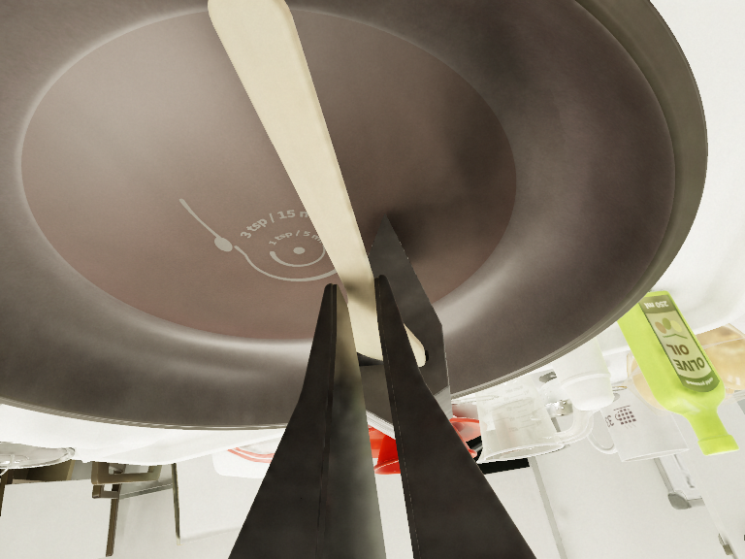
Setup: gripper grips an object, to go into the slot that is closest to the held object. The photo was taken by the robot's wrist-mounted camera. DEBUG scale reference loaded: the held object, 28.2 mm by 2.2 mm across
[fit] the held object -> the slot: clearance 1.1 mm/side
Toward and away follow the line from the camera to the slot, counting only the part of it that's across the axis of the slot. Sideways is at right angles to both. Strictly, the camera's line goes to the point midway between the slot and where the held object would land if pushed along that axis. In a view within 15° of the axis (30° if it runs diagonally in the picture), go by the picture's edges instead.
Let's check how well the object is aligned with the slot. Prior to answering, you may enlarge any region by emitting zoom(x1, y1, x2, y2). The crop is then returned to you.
zoom(250, 170, 490, 410)
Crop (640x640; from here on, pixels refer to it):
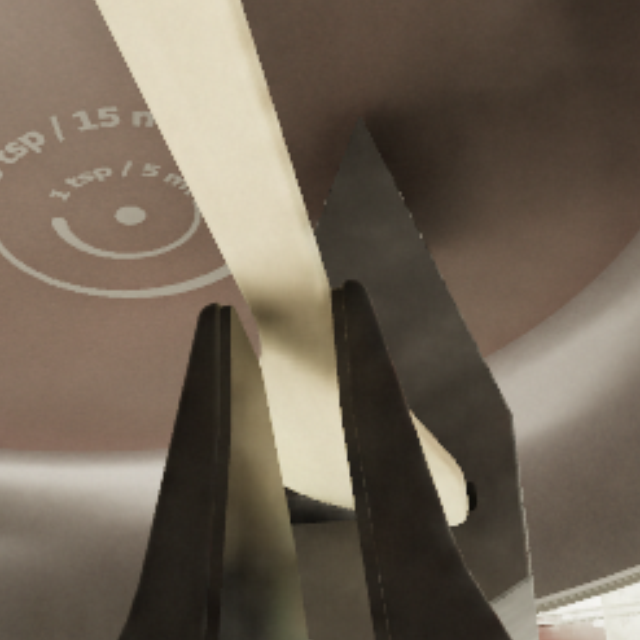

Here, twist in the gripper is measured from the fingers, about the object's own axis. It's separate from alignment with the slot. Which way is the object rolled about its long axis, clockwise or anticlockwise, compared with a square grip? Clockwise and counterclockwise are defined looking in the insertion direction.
clockwise

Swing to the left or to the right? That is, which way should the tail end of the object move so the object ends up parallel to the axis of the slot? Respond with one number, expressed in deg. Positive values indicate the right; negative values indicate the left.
-1

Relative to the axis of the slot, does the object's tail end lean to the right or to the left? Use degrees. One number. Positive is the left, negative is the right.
-1

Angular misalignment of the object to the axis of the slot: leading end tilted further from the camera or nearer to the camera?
further

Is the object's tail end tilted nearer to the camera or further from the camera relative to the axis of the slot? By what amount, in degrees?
2° nearer

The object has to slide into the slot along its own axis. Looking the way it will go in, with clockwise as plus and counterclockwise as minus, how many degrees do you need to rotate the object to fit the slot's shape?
-17°

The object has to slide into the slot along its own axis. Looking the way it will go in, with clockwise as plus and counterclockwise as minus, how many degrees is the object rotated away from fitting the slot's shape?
+17°

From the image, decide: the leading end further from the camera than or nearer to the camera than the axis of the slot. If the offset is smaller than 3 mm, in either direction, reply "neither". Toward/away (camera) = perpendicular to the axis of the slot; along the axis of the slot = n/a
neither

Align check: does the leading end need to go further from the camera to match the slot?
yes

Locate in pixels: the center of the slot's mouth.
(372, 504)

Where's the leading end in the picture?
(373, 507)

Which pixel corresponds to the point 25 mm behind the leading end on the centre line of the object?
(347, 444)

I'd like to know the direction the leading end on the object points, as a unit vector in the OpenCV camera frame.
[0.16, 0.48, 0.86]

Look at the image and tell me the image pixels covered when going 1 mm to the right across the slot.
6.8

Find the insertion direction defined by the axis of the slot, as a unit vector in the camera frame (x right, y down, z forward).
[0.20, 0.51, 0.84]

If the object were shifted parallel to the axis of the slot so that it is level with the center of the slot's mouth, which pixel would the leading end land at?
(377, 516)

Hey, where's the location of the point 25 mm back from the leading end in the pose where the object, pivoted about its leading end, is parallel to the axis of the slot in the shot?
(340, 438)

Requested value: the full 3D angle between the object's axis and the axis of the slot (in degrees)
3
